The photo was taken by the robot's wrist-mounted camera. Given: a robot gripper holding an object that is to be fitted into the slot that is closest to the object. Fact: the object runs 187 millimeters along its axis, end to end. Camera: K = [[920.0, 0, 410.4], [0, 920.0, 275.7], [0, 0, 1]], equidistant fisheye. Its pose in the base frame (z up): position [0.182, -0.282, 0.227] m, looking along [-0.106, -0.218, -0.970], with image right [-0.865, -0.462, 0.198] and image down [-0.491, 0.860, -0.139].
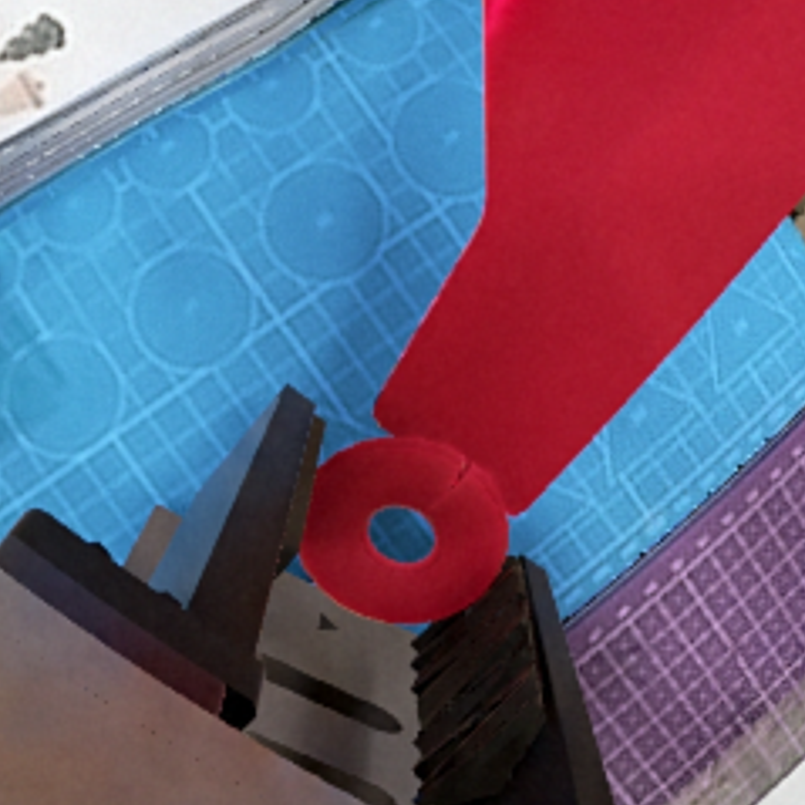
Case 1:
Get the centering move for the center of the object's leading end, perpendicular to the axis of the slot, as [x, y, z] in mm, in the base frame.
[-4.1, -1.7, -3.3]
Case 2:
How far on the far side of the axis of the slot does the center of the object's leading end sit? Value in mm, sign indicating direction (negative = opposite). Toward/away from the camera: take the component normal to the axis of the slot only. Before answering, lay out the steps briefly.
Leading end at [352, 612], slot at [315, 689]
Gap along the axis ≈ 24.3 mm
Pushed straight in, it lands at [294, 693]
Its miss has a component of 14.5 px towards the camera
Scale that way ≈ 3.11 px/mm
Offset = 14.5 / 3.11 = 4.7 mm
Final answer: -4.7
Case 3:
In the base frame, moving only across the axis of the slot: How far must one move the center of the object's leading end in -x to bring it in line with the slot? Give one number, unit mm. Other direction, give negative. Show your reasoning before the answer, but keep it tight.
Move right ≈ 2.9 mm, along [-0.96, 0.13, 0.25]
Move away from the camera ≈ 4.7 mm, along [-0.28, -0.44, -0.86]
x: 2.9 × -0.96 + 4.7 × -0.28 = -4.1 mm
Final answer: 4.1
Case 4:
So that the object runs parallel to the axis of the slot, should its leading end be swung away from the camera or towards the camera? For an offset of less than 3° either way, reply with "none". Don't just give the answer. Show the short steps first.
If it were straight, the object would be seen about 56° from end-on
It's seen about 62° from end-on
Its rear end leans 62 - 56 = 6° away from the camera, so its leading end points towards the camera
Final answer: away
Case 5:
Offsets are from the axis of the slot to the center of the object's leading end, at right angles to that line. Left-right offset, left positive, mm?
2.9 mm
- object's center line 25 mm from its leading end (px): [421, 507]
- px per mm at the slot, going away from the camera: 3.1
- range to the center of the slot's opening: 19.2 cm
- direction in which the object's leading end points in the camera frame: [-0.50, 0.85, 0.14]
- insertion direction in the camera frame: [-0.50, 0.83, 0.25]
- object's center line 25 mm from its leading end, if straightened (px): [421, 514]
